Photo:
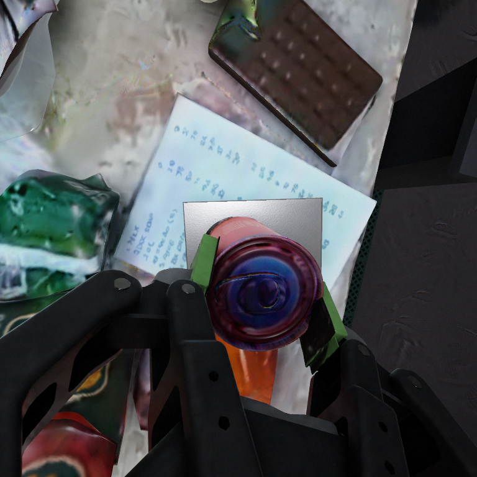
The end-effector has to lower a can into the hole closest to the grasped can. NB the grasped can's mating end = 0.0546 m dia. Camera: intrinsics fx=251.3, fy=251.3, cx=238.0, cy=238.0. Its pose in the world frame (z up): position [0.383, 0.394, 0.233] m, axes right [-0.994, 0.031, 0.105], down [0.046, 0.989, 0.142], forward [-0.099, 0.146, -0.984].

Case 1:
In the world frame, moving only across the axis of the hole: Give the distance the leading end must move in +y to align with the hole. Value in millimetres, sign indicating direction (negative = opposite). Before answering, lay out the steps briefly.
Move right ≈ -2.7 mm, along [-1.00, 0.03, 0.00]
Move down in the image ≈ 1.4 mm, along [0.03, 1.00, 0.00]
y: -2.7 × 0.03 + 1.4 × 1.0 = 1.3 mm
So: +1.3
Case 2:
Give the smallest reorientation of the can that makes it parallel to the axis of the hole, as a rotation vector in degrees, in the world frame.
[2, 1, 0]
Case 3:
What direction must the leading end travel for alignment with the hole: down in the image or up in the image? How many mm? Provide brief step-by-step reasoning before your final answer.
Leading end at (240, 251), hole at (236, 251)
Gap along the axis ≈ 5.6 mm
Pushed straight in, it lands at (239, 249)
Its miss has a component of 1.7 px up in the image
Scale that way ≈ 1.24 px/mm
Offset = 1.7 / 1.24 = 1.4 mm
So: 1.4 mm down
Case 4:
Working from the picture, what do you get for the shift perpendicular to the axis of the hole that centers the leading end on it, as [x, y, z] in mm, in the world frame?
[2.8, 1.3, 0.0]
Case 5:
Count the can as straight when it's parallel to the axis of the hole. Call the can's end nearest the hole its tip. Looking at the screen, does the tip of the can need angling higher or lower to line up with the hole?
Lower
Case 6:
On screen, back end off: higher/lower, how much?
Lower, 2°
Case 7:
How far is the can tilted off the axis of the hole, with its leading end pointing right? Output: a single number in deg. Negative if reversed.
-1
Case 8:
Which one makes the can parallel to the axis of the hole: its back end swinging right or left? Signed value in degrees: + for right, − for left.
-1
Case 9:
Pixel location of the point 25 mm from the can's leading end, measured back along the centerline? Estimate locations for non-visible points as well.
(245, 259)
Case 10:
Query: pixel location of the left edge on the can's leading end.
(204, 252)
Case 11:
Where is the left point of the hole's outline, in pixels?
(200, 252)
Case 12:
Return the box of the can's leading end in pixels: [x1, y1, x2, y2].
[204, 216, 274, 284]
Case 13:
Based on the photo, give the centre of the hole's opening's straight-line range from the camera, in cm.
20.0 cm
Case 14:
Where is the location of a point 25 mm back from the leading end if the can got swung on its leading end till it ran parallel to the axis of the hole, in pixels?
(244, 258)
